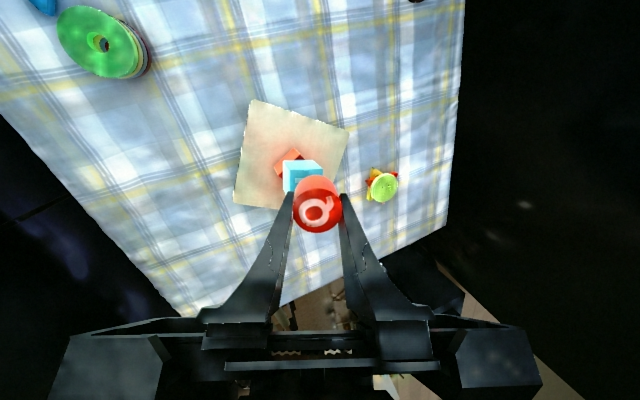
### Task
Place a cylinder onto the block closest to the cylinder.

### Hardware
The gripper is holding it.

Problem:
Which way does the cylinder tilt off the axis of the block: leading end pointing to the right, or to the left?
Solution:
Right
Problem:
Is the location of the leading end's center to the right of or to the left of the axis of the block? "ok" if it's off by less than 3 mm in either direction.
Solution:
ok
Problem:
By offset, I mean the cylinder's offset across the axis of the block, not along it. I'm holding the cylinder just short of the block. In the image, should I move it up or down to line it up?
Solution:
down
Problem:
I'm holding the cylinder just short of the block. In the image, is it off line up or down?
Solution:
up
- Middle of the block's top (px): [306, 185]
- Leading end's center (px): [315, 194]
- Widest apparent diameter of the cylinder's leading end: 42 px
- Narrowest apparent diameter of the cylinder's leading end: 39 px
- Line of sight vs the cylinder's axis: 22°
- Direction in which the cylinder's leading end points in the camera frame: [-0.06, -0.39, 0.92]
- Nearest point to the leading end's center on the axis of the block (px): [315, 198]
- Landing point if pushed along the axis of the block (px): [305, 182]
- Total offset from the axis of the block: 3.1 mm
